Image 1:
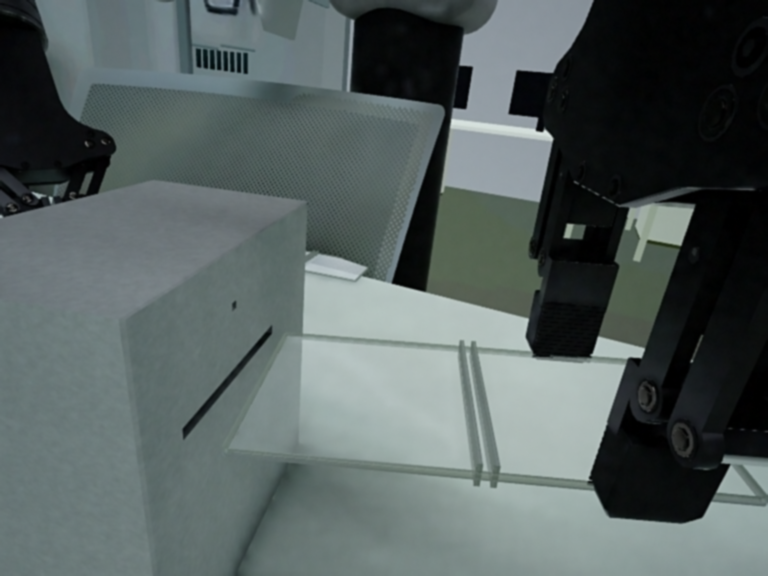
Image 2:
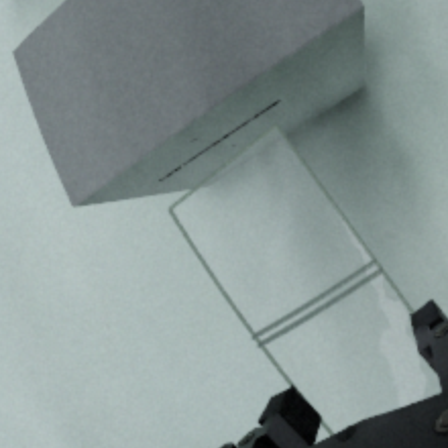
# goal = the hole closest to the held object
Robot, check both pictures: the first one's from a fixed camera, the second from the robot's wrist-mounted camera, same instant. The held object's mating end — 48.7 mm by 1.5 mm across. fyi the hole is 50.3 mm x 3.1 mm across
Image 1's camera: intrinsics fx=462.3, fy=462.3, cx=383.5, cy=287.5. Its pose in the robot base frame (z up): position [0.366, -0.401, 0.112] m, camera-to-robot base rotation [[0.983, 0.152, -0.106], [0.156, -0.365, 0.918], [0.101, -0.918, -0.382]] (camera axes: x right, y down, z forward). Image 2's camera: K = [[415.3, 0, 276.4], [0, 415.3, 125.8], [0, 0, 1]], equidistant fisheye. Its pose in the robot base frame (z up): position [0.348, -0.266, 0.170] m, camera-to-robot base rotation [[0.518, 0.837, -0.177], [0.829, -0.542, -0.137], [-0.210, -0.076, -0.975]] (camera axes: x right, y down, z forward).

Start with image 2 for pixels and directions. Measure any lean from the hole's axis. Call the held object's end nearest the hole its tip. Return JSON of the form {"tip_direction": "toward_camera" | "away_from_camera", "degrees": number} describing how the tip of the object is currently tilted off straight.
{"tip_direction": "away_from_camera", "degrees": 4}
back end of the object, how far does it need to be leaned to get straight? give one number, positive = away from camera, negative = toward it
+4°
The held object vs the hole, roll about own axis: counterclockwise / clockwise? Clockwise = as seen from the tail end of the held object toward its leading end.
Counterclockwise
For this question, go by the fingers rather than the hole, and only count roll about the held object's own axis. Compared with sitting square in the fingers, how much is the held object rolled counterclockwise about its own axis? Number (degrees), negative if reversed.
+1
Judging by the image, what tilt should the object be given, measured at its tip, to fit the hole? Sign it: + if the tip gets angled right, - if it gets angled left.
3°
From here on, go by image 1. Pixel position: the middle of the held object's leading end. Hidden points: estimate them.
(258, 382)
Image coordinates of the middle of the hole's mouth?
(236, 371)
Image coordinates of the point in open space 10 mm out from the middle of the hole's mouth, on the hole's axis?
(272, 378)
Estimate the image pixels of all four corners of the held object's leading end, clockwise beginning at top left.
(284, 332), (284, 336), (220, 456), (219, 450)
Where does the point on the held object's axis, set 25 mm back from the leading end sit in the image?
(356, 390)
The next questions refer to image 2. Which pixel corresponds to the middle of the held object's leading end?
(219, 168)
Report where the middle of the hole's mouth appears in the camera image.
(216, 142)
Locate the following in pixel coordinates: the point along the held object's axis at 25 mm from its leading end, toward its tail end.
(262, 231)
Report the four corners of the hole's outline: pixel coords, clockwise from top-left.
(157, 181), (279, 99), (281, 101), (161, 180)
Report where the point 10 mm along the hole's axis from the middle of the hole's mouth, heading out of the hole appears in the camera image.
(231, 168)
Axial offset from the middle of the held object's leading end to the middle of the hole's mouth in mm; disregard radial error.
8 mm
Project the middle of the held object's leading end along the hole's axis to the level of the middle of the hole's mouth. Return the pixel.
(207, 148)
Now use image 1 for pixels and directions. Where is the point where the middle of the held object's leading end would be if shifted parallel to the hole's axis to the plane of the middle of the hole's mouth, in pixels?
(229, 377)
